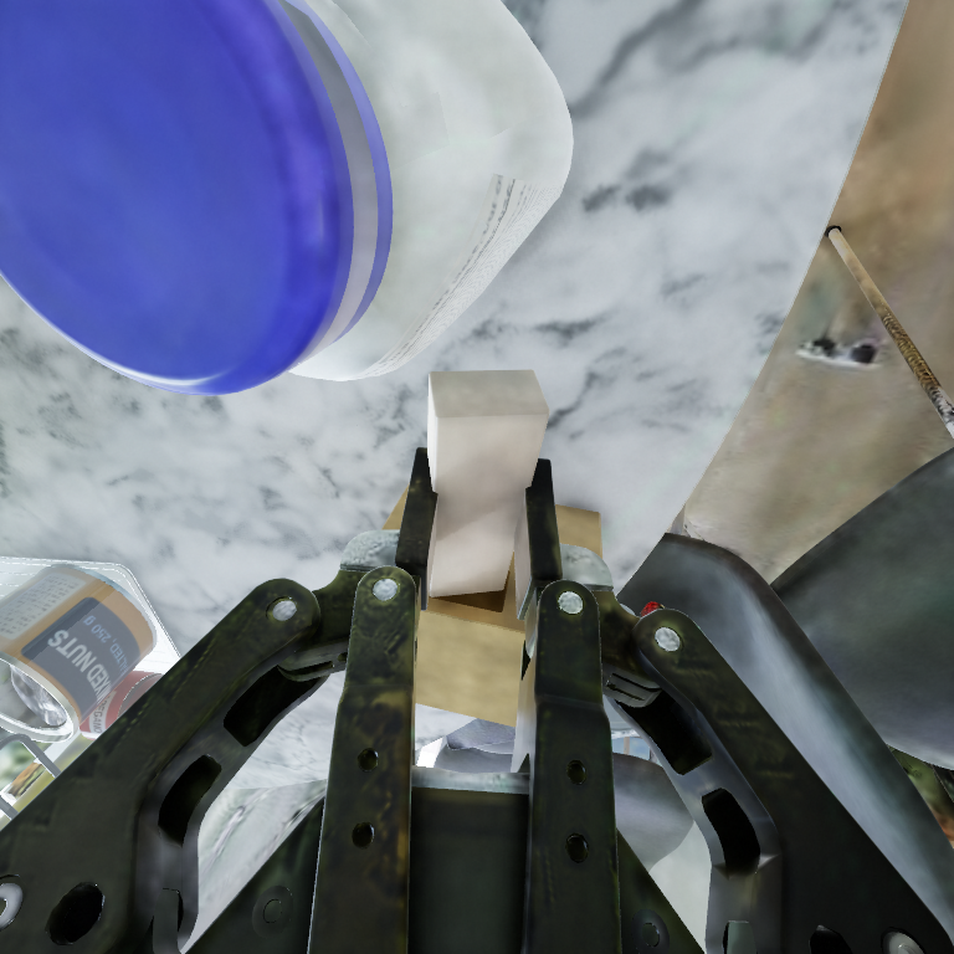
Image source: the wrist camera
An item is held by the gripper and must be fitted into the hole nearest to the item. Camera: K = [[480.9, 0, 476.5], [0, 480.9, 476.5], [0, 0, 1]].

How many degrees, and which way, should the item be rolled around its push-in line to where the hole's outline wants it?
21° clockwise.
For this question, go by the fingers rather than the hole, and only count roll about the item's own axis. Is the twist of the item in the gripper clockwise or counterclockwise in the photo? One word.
counterclockwise
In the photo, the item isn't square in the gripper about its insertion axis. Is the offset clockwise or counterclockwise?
Counterclockwise
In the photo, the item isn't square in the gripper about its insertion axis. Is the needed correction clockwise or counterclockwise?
Clockwise
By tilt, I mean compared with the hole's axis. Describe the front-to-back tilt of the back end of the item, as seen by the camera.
Leaning toward the camera
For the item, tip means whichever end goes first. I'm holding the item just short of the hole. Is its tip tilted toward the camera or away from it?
Away from the camera.
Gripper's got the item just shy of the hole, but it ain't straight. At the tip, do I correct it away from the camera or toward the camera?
Toward
